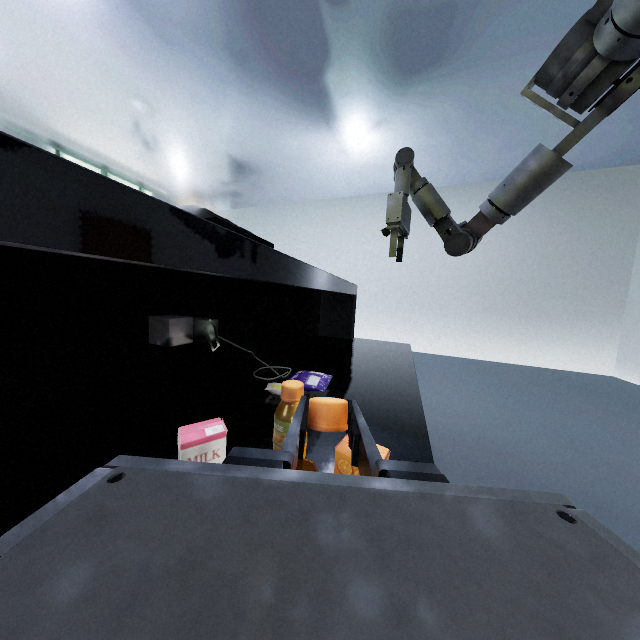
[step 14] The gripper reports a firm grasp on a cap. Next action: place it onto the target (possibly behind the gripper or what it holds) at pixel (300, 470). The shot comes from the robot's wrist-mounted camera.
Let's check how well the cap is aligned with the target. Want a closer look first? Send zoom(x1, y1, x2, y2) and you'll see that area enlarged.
zoom(240, 360, 380, 500)
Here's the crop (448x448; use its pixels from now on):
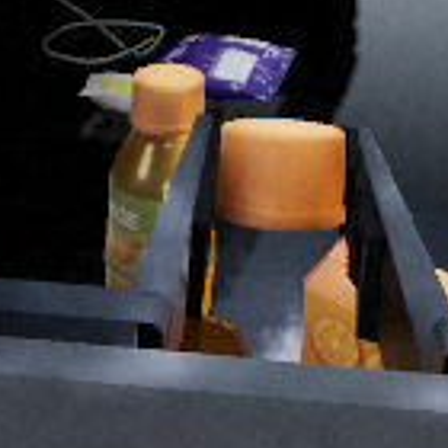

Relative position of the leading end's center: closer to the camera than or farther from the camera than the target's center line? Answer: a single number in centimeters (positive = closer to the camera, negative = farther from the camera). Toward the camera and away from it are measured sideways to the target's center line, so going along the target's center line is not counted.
-1.67

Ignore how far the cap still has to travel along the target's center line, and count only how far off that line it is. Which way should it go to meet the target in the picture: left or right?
Left

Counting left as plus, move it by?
17.5 mm

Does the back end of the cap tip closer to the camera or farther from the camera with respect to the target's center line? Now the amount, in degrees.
farther, 18°

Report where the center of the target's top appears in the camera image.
(193, 354)

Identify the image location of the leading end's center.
(279, 212)

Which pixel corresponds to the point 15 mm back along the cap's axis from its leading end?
(282, 144)

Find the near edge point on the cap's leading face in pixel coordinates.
(282, 231)

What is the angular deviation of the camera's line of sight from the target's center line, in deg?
50°

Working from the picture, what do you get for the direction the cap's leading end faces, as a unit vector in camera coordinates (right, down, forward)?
[-0.05, 0.98, -0.21]

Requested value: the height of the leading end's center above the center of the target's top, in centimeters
2.30 cm

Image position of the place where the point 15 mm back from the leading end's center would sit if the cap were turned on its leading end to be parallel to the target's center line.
(283, 151)

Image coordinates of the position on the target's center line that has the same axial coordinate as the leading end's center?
(198, 252)

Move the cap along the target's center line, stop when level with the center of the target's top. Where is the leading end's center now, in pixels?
(273, 304)
